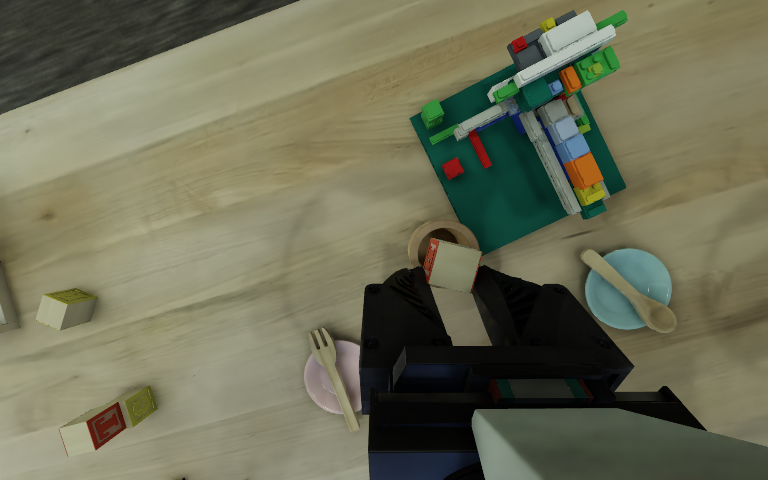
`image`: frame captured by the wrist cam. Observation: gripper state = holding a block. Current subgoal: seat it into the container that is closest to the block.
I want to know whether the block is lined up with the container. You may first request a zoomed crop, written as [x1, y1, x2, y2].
[370, 210, 500, 340]
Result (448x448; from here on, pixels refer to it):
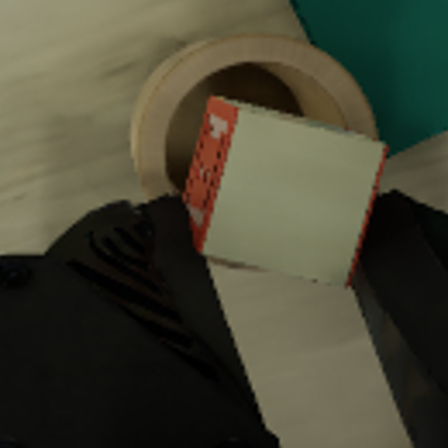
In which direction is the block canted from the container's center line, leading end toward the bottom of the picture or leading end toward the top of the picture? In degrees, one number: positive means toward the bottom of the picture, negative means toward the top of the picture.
-3
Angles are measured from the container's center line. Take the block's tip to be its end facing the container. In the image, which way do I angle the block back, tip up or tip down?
Tip down
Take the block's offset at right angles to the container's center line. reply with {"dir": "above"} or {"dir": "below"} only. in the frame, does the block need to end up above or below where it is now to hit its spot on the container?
{"dir": "above"}
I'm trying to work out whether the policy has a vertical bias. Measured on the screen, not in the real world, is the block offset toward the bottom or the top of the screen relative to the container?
Bottom
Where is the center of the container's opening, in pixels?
(257, 153)
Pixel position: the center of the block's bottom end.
(259, 174)
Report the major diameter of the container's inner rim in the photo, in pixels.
186 px
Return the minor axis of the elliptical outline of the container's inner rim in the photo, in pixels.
181 px
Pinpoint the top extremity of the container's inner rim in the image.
(258, 60)
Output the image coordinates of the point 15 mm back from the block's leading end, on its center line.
(275, 186)
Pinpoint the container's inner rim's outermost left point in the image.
(165, 152)
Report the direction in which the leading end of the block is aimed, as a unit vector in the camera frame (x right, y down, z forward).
[0.00, -0.09, 1.00]
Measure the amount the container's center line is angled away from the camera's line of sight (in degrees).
11°
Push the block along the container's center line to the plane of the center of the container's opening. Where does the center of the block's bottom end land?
(245, 164)
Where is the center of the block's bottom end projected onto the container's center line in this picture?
(271, 161)
